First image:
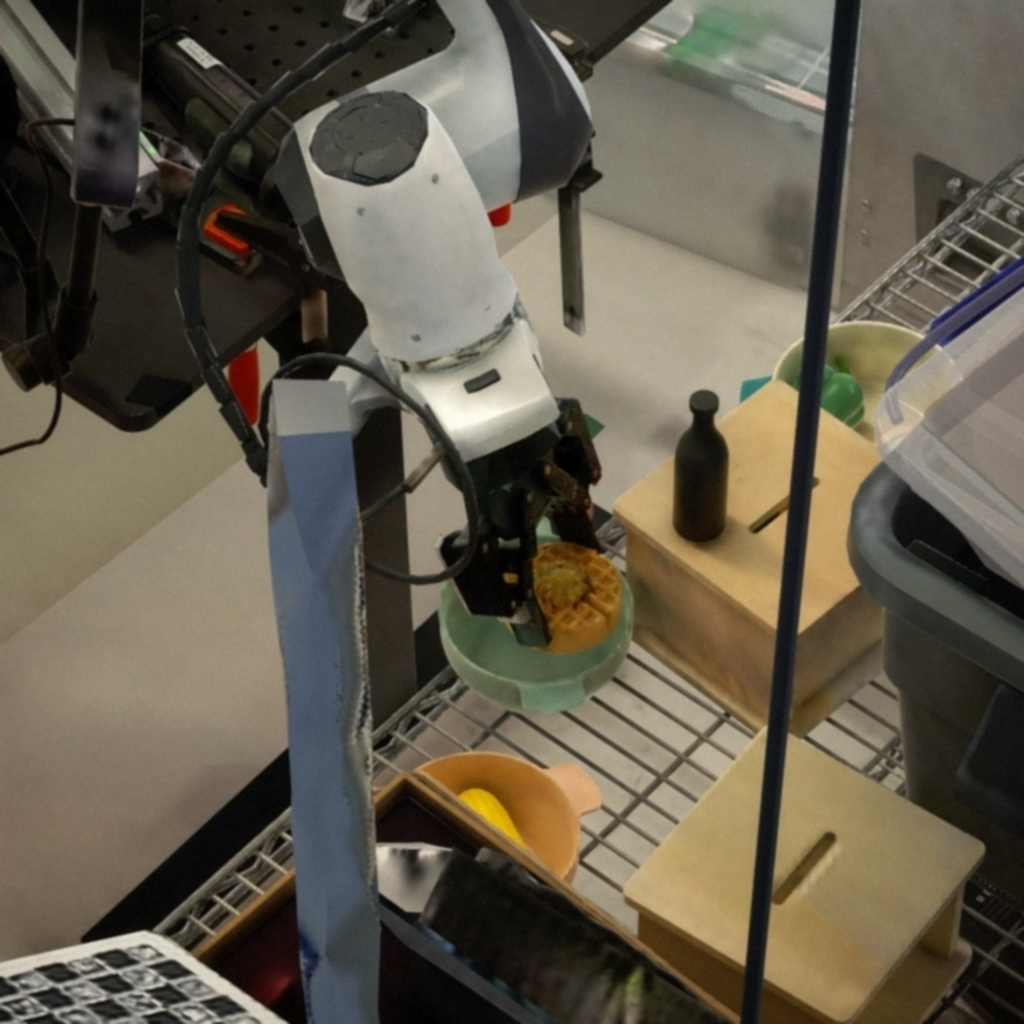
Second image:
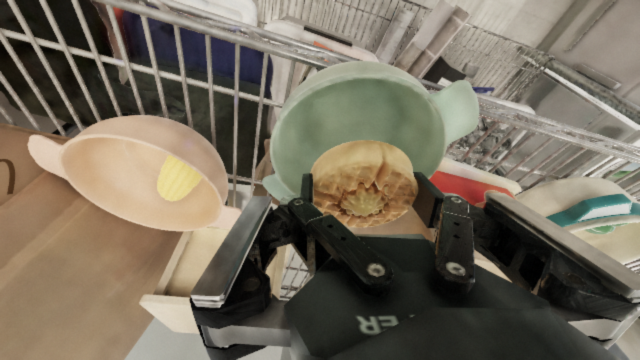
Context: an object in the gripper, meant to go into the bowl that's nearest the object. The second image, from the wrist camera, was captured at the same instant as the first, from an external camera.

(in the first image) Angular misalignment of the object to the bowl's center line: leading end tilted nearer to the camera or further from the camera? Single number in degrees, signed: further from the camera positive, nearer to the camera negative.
0
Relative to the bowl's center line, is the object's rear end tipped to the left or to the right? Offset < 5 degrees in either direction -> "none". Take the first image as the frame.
none
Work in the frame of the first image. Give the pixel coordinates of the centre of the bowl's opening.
(535, 608)
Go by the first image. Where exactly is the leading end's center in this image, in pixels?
(561, 609)
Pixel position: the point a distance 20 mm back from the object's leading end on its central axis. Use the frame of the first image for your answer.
(562, 587)
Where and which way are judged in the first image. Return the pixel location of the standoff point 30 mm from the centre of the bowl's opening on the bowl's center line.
(535, 576)
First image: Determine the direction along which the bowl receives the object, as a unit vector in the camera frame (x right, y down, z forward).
[0.00, 0.66, 0.75]
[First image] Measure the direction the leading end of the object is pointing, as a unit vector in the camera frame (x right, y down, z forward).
[-0.01, 0.66, 0.75]
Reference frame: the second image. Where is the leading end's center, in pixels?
(359, 177)
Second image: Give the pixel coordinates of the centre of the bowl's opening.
(355, 160)
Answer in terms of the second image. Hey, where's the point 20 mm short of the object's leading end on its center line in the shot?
(362, 198)
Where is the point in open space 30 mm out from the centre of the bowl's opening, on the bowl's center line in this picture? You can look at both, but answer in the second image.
(359, 193)
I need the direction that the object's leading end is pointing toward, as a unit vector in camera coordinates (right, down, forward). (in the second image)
[0.02, -0.74, 0.68]
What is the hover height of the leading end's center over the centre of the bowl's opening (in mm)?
1.9
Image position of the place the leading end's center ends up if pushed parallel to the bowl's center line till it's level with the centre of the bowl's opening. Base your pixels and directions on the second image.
(359, 175)
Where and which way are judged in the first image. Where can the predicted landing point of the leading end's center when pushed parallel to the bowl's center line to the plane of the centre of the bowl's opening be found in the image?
(561, 611)
